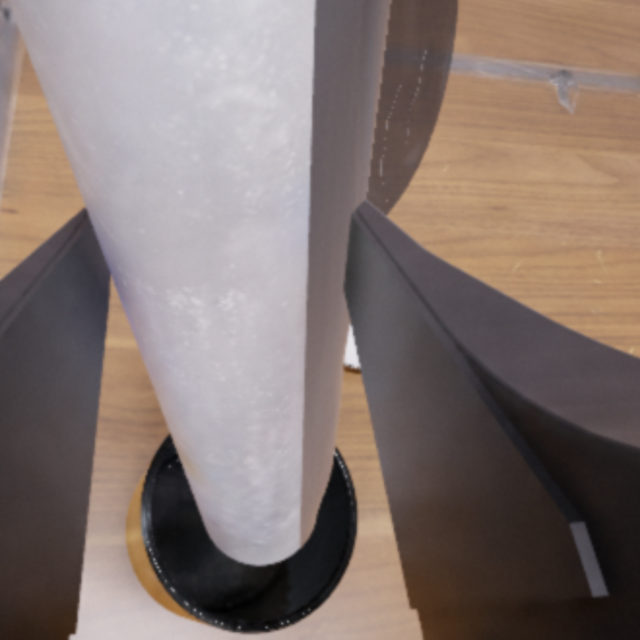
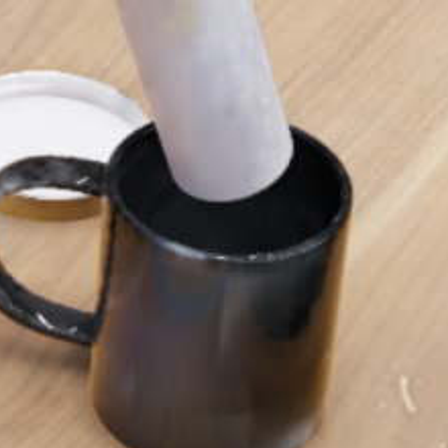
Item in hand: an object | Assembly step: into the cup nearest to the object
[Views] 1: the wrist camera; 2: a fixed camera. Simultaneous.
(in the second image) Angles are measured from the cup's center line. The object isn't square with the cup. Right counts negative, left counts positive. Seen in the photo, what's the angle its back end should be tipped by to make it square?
-17°
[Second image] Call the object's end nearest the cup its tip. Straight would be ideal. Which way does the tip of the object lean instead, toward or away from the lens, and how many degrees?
Away from the lens, 9°
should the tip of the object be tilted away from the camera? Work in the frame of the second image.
no
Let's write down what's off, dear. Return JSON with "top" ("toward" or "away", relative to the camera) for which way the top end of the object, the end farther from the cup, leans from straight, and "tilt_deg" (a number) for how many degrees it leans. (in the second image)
{"top": "toward", "tilt_deg": 9}
